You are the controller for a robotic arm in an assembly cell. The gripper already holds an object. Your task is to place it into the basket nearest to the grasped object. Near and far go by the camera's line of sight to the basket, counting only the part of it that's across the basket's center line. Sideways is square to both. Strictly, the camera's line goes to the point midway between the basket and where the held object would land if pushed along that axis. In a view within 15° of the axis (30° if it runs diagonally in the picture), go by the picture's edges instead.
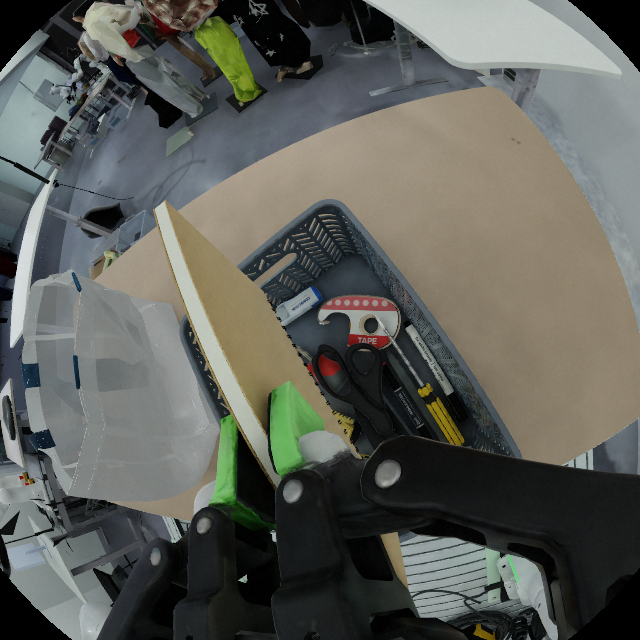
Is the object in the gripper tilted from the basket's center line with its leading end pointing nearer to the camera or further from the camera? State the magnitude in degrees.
further, 11 deg
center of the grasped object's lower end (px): x=321, y=400
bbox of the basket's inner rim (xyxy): [177, 195, 522, 566]
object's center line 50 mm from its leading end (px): x=309, y=406
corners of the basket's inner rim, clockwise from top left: x=177, y=326, x=332, y=195, x=522, y=470, x=311, y=566
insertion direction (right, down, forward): [0.32, 0.13, 0.94]
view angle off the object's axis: 9 deg
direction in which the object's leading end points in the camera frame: [0.15, 0.22, 0.96]
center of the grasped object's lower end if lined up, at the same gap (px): x=320, y=398
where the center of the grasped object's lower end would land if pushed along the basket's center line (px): x=322, y=400
